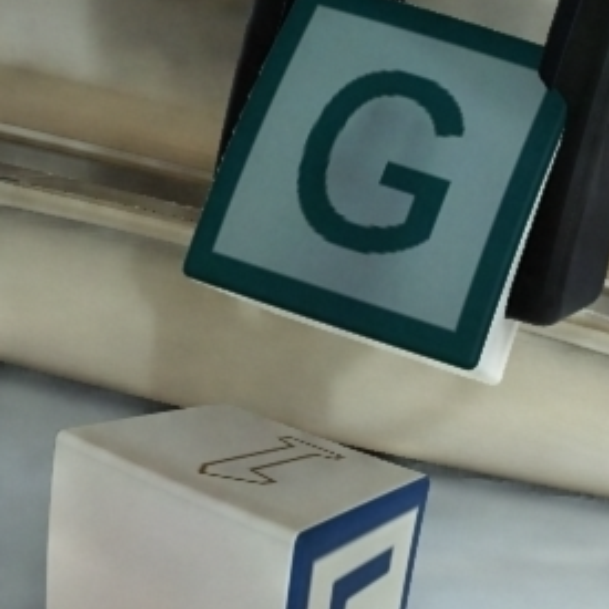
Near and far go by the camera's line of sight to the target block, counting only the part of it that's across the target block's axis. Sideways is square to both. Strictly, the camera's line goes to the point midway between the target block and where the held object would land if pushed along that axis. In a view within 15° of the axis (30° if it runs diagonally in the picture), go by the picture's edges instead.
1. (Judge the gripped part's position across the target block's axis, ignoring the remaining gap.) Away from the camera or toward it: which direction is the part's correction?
Toward the camera.
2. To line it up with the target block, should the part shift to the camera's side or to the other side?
the camera's side
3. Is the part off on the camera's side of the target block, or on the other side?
the other side
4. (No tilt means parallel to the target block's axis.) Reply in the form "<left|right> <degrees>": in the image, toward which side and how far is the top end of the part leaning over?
right 5
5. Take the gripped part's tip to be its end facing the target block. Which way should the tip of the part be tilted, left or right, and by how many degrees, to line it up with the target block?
Right, 5 degrees
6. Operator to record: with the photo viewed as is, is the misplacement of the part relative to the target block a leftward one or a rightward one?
Rightward
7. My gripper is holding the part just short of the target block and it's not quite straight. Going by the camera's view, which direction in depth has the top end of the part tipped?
Away from the camera
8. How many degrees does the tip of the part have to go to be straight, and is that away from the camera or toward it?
8°, away from the camera
